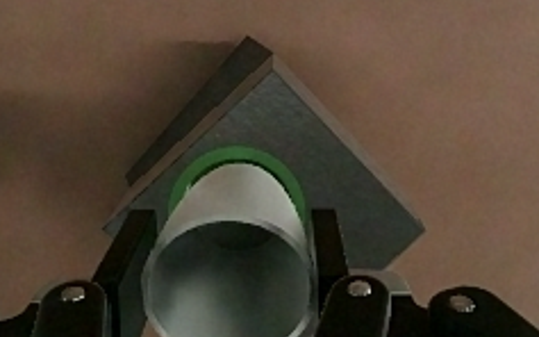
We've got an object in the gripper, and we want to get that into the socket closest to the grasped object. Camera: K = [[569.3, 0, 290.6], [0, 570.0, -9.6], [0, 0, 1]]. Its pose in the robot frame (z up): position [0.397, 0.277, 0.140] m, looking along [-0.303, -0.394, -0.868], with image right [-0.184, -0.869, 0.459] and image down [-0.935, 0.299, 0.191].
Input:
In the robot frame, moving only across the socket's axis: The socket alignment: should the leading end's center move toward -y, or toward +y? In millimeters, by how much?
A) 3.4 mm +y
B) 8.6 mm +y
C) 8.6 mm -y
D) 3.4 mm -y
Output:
B
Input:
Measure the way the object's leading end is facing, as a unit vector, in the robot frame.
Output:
[-0.06, -0.44, -0.90]
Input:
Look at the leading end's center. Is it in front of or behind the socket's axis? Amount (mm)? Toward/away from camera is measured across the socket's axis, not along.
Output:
19.9 mm in front
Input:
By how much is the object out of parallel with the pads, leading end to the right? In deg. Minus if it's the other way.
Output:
0
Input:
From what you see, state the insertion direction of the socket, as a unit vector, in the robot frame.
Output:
[-0.27, -0.39, -0.88]
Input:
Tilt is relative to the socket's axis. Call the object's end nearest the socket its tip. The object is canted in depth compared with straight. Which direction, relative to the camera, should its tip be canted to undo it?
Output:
Away from the camera
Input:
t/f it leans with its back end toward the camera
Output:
false
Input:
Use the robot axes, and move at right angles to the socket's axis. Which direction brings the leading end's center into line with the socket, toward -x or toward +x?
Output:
-x
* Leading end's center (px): (239, 202)
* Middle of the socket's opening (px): (236, 214)
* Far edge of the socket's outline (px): (227, 269)
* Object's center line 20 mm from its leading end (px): (234, 246)
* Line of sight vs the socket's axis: 24 degrees
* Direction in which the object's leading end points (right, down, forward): [-0.02, -0.24, 0.97]
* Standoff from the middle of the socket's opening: 36.5 mm
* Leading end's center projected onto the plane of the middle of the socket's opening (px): (246, 161)
